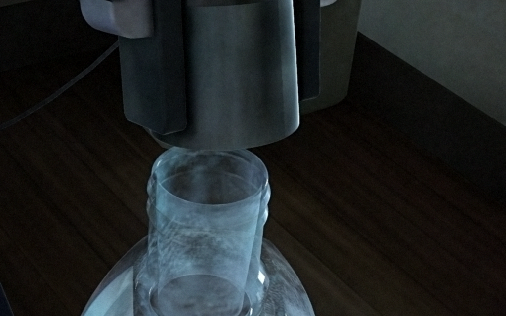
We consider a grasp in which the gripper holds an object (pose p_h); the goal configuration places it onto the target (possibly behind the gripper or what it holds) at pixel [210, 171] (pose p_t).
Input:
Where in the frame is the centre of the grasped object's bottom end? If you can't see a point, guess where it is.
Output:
(224, 127)

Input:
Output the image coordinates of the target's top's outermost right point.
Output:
(269, 176)

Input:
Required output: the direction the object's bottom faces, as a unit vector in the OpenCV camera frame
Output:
[0.04, 0.94, 0.34]

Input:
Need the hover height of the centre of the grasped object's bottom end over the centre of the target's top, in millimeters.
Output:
15.5

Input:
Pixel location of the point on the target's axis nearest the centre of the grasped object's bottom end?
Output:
(214, 127)

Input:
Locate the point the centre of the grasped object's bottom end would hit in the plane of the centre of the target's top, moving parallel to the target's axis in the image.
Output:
(220, 170)

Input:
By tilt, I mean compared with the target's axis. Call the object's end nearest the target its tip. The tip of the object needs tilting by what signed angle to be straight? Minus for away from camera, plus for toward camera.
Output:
-14°

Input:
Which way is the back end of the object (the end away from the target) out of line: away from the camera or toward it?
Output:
Away from the camera

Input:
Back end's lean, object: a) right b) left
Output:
b

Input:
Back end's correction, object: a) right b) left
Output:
a

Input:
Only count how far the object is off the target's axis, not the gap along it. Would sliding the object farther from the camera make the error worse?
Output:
Yes

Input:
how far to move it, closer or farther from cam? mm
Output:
closer, 0.8 mm

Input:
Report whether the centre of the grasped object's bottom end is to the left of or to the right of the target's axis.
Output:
right

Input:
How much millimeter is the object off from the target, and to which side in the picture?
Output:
3.0 mm to the right
